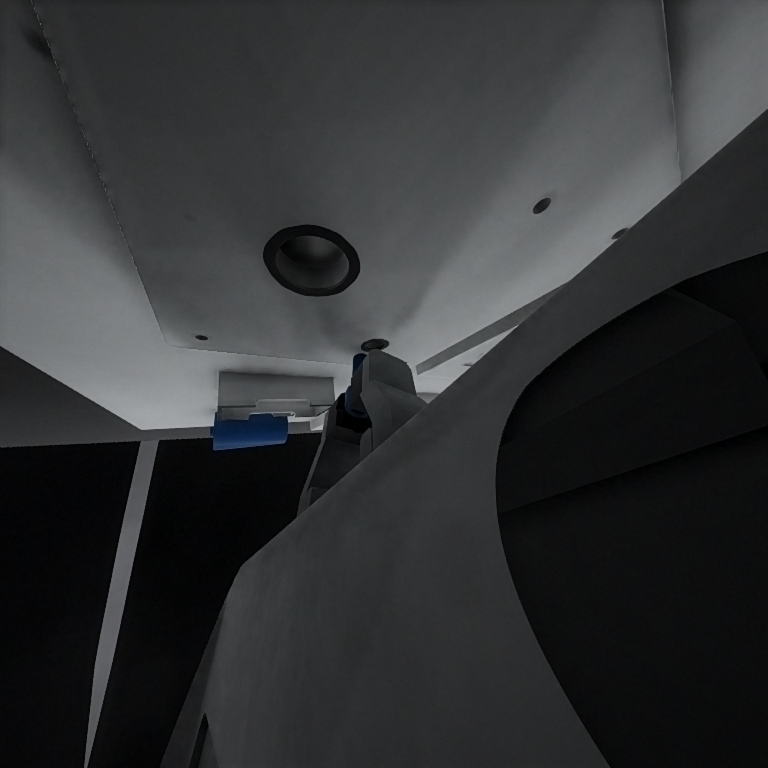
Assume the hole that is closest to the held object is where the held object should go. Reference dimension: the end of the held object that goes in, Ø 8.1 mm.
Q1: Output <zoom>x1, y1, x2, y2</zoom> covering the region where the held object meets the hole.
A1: <zoom>320, 320, 420, 420</zoom>
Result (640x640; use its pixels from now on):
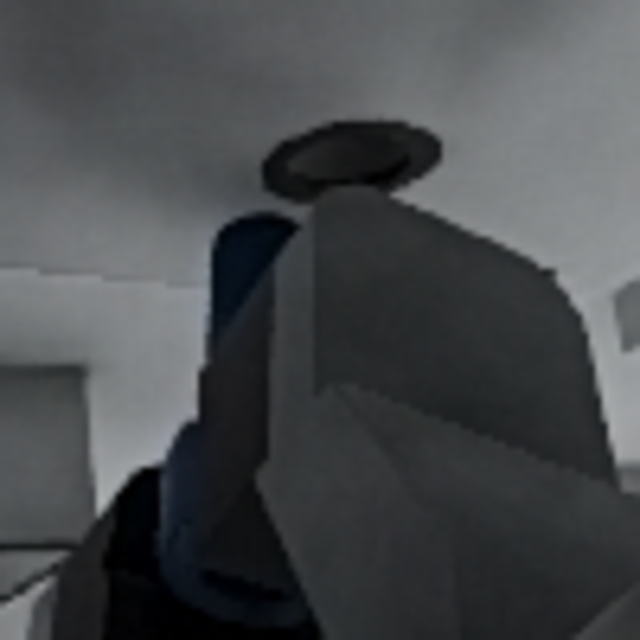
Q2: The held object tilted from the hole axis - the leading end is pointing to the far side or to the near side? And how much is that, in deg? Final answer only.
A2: far side, 28 degrees
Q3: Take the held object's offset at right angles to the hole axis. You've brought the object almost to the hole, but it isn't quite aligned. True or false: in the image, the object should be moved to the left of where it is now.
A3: False
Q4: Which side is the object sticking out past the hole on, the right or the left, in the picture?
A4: left
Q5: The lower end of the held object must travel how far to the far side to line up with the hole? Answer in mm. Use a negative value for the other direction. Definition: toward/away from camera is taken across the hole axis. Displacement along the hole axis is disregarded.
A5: -5
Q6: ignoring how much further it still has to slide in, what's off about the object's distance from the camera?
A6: it's too far
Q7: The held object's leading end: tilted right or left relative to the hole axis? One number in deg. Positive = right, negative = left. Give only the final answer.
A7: 4
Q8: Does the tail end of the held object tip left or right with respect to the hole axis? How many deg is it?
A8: left, 4 degrees
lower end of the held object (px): (267, 255)
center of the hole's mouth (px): (350, 164)
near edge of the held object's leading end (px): (262, 210)
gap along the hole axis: 4 mm
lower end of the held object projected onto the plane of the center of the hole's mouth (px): (261, 206)
